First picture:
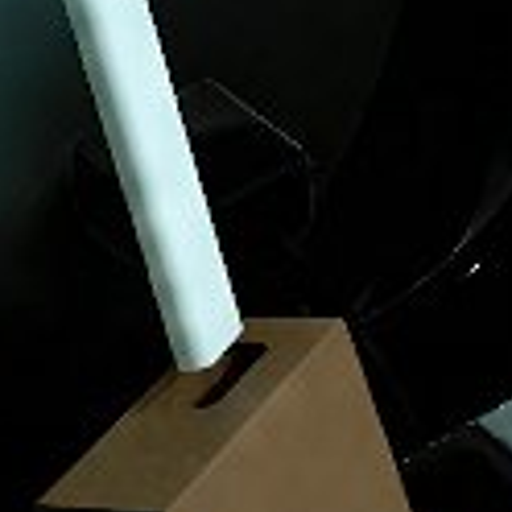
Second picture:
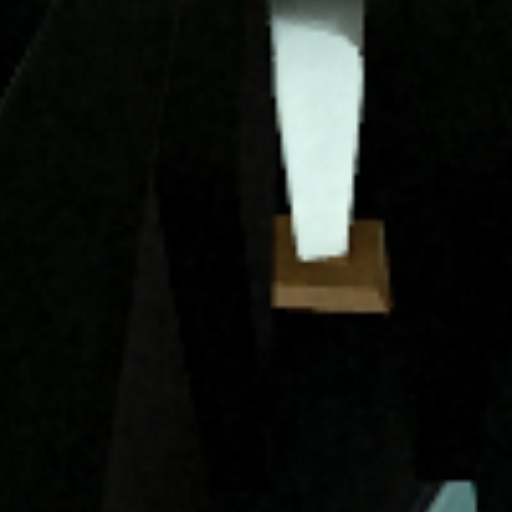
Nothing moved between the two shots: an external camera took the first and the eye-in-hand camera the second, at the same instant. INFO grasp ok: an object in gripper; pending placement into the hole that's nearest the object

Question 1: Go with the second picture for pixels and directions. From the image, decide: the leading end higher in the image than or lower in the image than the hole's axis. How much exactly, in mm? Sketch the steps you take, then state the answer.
Leading end at (321, 248), hole at (325, 249)
Gap along the axis ≈ 2.7 mm
Pushed straight in, it lands at (323, 251)
Its miss has a component of 2.2 px toward the bottom of the picture
Scale that way ≈ 5.81 px/mm
Offset = 2.2 / 5.81 = 0.4 mm
=> Lower, 0.4 mm

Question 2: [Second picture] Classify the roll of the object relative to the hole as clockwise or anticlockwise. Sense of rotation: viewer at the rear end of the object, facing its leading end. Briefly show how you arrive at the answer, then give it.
Across its leading end, its midline runs from (297, 251) to (346, 244)
Matched to the hole, that would run from (297, 246) to (346, 250)
So it's rolled about 13° anticlockwise
=> Anticlockwise

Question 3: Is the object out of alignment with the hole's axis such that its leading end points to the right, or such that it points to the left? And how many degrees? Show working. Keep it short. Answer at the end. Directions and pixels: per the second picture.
Leading end at (321, 248)
50 mm back along its center line: (320, 163)
If it were straight, that would be at (267, 166)
The difference has a component of 52.5 px to the right
At about 8.61 px/mm, that's 52.5 / 8.61 = 6.1 mm
Its rear end leans asin(6.1 / 50) = 7° that way, so its leading end points to the left
=> Left, 7°
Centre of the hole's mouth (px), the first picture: (219, 374)
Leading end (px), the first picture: (210, 348)
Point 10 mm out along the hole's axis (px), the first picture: (177, 266)
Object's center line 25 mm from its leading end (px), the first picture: (119, 44)
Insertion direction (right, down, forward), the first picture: [0.23, 0.85, 0.48]
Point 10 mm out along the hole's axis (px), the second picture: (317, 237)
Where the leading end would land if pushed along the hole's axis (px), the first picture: (222, 376)

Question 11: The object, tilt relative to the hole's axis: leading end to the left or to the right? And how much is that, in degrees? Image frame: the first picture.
Left, 4°

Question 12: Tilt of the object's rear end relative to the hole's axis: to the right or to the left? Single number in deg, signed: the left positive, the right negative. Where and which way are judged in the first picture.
-4
